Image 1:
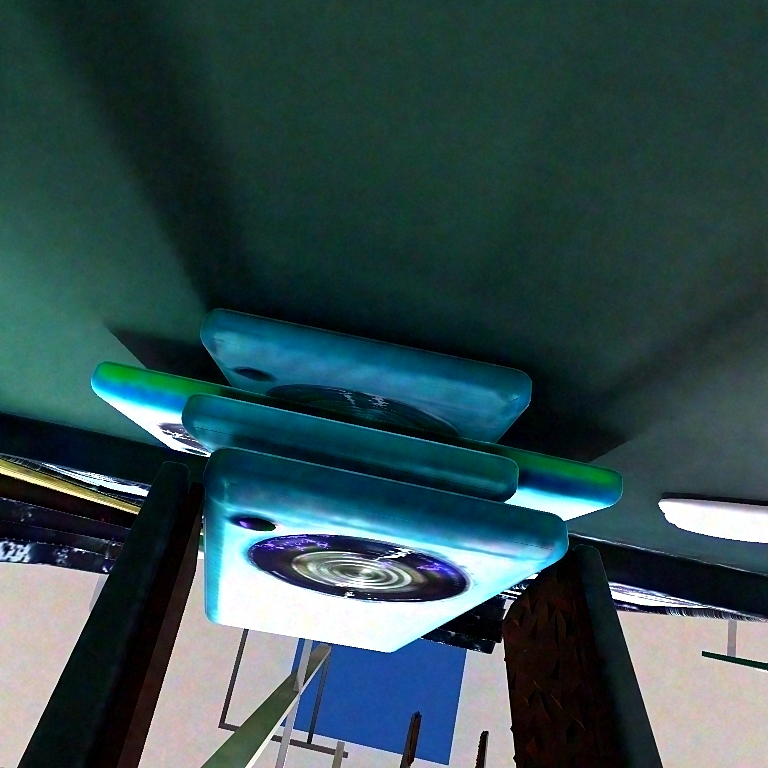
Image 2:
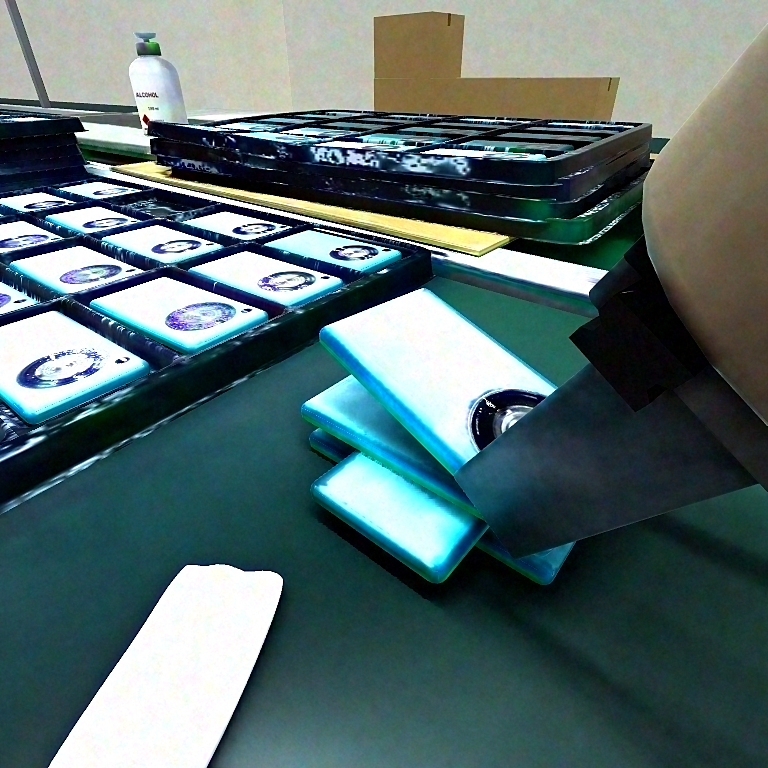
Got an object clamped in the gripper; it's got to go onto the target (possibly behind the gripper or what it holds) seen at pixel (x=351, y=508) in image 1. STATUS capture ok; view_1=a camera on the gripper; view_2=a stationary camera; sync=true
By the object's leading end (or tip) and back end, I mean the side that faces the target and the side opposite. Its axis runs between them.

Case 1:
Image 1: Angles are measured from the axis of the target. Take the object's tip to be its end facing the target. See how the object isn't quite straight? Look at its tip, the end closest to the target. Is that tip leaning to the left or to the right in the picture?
Left

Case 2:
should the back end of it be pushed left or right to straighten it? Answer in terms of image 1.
left

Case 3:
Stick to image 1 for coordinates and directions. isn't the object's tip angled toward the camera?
no

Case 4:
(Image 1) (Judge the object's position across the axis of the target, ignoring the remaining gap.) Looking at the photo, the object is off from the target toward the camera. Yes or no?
Yes

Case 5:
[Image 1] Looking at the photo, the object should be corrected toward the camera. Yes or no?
No
